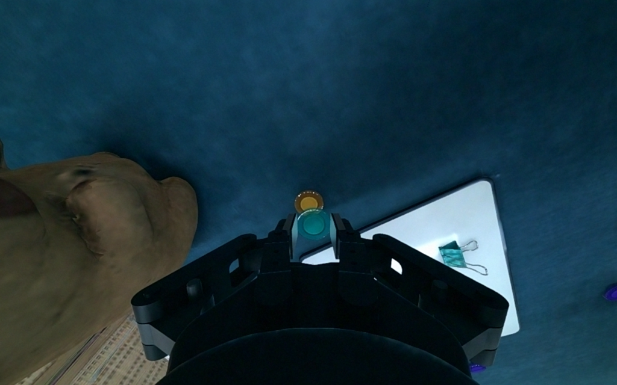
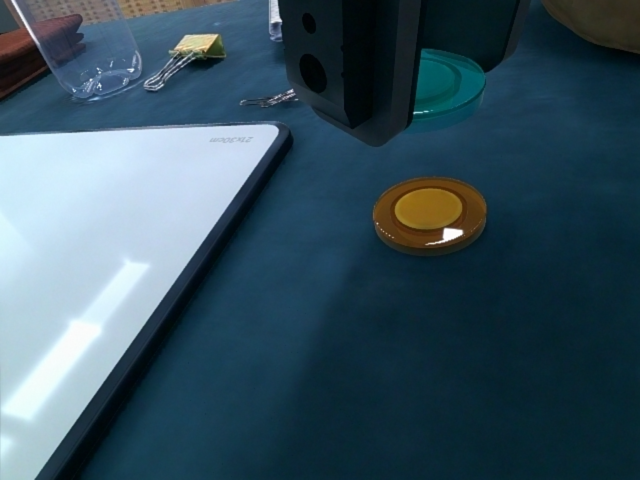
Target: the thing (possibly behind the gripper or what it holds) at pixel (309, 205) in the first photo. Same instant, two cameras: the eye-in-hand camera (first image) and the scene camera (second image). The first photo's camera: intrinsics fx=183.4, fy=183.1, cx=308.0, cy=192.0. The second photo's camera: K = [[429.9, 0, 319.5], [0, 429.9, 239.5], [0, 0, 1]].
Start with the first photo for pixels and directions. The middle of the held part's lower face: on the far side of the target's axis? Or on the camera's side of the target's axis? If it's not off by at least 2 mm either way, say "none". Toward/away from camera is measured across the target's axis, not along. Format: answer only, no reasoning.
none
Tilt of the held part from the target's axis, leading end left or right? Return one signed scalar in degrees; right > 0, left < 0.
0
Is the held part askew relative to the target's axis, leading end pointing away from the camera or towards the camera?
Away
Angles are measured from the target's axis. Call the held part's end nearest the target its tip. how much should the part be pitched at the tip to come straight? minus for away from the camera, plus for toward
+6°
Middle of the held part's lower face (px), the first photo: [313, 222]
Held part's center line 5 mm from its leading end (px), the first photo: [313, 224]
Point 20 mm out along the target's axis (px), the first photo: [308, 215]
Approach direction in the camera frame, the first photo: [0.01, -0.42, 0.91]
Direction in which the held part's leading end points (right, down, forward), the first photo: [0.02, -0.32, 0.95]
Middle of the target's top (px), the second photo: [427, 204]
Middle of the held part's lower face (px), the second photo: [409, 101]
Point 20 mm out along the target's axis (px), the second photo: [424, 140]
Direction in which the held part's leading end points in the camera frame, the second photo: [0.12, 0.69, 0.71]
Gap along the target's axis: 3.2 cm
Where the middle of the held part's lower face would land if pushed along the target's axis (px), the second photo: [417, 213]
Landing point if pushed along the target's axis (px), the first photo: [313, 204]
